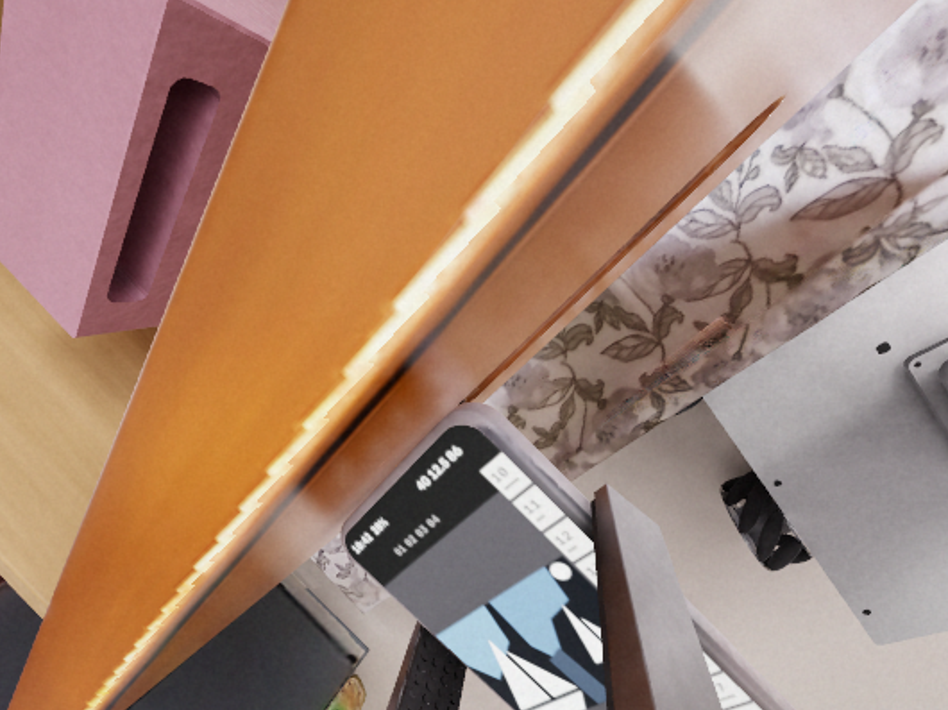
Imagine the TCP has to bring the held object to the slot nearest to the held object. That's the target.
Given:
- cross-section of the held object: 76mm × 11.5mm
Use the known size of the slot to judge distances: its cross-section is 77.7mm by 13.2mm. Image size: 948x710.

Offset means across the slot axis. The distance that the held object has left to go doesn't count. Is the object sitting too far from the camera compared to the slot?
No

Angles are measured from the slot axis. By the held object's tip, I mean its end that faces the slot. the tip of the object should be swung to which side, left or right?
right
